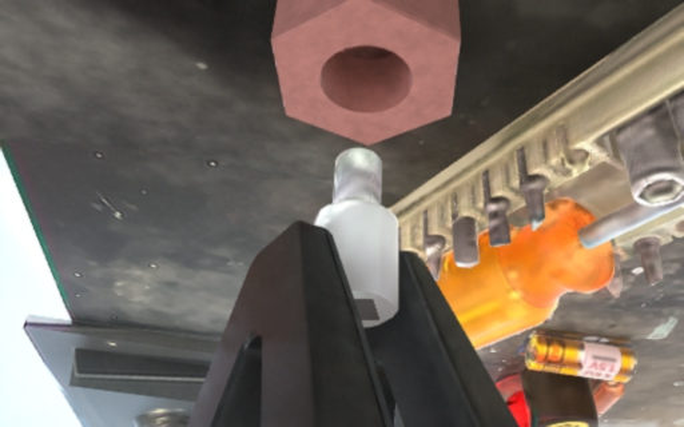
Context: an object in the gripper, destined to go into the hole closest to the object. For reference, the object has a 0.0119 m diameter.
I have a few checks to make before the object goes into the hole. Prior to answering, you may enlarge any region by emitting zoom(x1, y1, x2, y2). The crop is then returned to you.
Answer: zoom(140, 0, 530, 390)
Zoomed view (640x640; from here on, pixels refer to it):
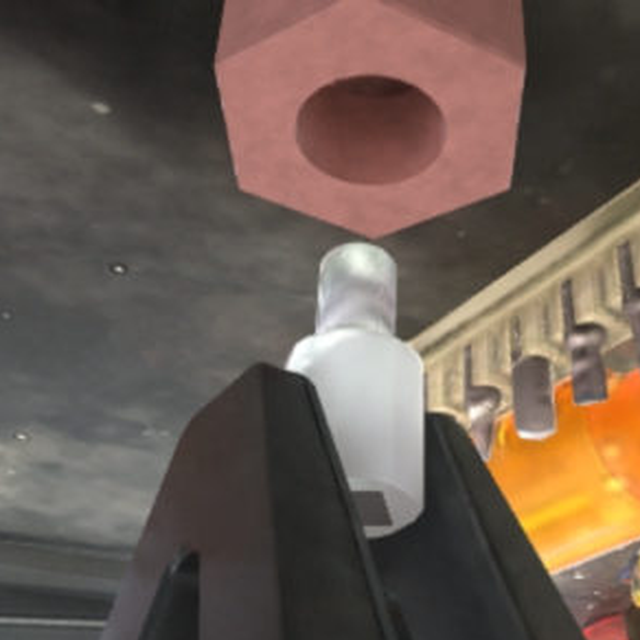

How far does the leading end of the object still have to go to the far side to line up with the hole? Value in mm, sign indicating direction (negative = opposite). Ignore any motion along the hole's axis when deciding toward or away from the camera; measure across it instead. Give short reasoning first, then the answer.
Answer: Leading end at [358, 265], hole at [370, 133]
Gap along the axis ≈ 25.2 mm
Pushed straight in, it lands at [368, 77]
Its miss has a component of 56.3 px to the near side
Scale that way ≈ 6.81 px/mm
Offset = 56.3 / 6.81 = 8.3 mm
Final answer: 8.3
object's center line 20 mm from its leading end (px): [350, 455]
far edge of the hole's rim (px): [367, 185]
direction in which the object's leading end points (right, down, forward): [0.05, -0.83, 0.56]
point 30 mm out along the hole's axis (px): [359, 356]
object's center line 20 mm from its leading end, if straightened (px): [348, 458]
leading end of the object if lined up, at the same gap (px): [361, 316]
